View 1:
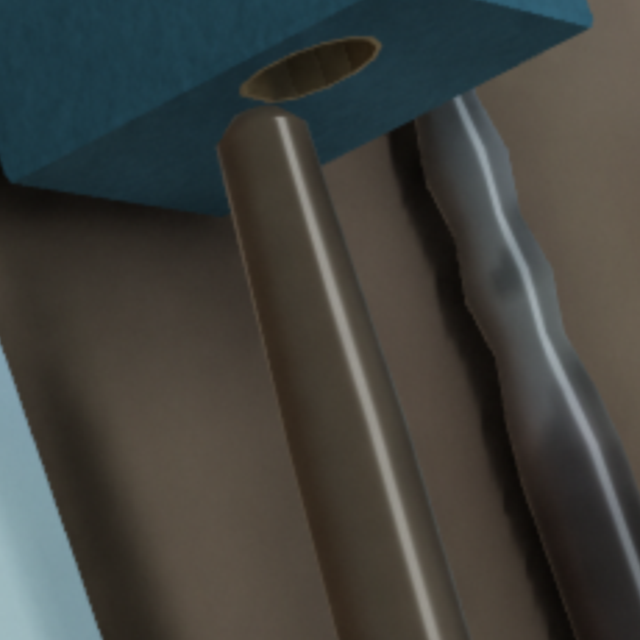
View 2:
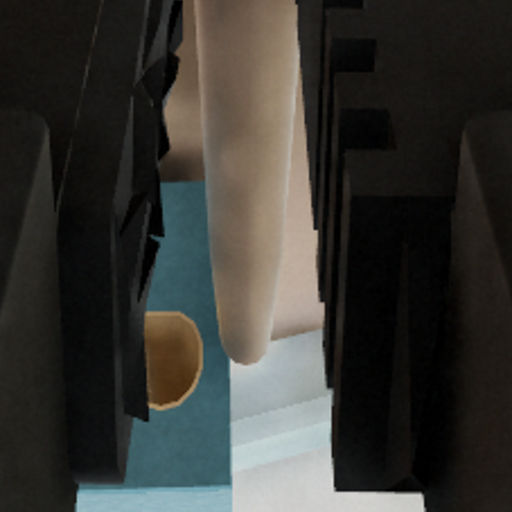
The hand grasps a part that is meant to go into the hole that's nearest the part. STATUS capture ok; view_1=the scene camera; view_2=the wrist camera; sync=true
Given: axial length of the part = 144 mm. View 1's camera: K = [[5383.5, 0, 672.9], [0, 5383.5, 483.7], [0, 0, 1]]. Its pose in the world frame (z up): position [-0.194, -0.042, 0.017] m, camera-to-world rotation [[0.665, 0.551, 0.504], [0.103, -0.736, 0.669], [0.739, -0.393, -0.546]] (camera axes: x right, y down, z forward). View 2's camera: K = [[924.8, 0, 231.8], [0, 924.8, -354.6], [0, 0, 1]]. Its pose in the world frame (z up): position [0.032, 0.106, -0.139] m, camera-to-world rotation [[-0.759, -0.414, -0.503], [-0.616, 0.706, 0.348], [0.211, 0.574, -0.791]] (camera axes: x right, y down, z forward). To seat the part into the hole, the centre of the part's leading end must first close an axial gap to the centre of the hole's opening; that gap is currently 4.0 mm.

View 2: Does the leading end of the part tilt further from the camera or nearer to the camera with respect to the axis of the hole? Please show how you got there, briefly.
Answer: Leading end at (245, 340)
50 mm back along its center line: (247, 69)
If it were straight, that would be at (248, 115)
The difference has a component of 46.3 px further from the camera
At about 11.76 px/mm, that's 46.3 / 11.76 = 3.9 mm
Its rear end leans asin(3.9 / 50) = 4° that way, so its leading end points nearer to the camera
Answer: Nearer

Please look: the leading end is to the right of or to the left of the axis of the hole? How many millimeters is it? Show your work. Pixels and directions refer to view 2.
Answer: Leading end at (245, 340), hole at (161, 356)
Gap along the axis ≈ 4.0 mm
Pushed straight in, it lands at (244, 352)
Its miss has a component of 83.8 px to the right
Scale that way ≈ 8.68 px/mm
Offset = 83.8 / 8.68 = 9.7 mm
Answer: 9.7 mm right
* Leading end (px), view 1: (254, 112)
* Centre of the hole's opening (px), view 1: (311, 70)
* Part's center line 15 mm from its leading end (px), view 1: (317, 338)
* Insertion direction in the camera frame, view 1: [-0.34, -0.92, 0.20]
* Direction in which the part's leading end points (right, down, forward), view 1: [-0.27, -0.95, 0.17]
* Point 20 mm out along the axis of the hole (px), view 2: (151, 287)
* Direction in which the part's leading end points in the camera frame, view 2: [0.00, 0.85, 0.52]
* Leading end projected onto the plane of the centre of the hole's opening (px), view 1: (234, 55)
